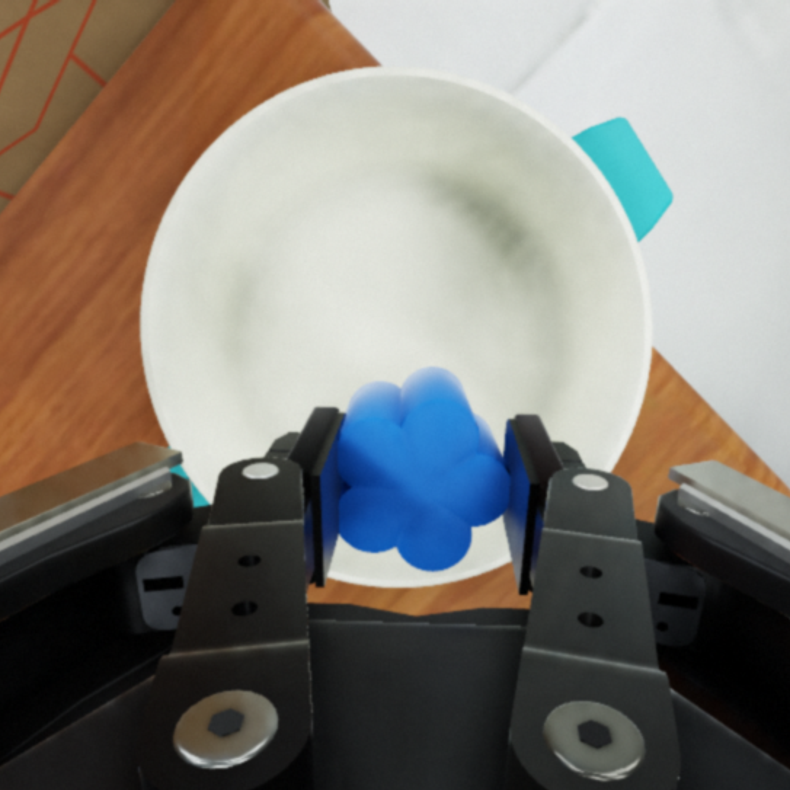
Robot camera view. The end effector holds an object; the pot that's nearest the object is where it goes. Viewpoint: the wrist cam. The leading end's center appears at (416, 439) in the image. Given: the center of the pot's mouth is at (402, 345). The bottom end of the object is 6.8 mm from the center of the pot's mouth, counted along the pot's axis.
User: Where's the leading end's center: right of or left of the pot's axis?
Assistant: Right

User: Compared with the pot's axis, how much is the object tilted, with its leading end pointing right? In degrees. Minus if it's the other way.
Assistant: 1

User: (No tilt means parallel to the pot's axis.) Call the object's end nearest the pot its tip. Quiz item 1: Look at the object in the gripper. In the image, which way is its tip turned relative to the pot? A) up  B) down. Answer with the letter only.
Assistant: A

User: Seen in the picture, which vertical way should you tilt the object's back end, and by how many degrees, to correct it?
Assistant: Up, 9°

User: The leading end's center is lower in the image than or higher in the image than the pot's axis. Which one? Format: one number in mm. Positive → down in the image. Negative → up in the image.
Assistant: 24

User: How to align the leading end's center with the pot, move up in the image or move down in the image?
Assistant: Up
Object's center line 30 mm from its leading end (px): (418, 480)
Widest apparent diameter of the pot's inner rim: 503 px
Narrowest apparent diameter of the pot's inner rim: 491 px
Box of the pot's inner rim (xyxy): [151, 77, 643, 579]
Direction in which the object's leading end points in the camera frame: [-0.04, -0.33, 0.94]
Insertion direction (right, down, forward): [-0.06, -0.18, 0.98]
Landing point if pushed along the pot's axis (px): (415, 435)
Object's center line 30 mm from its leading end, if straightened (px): (420, 459)
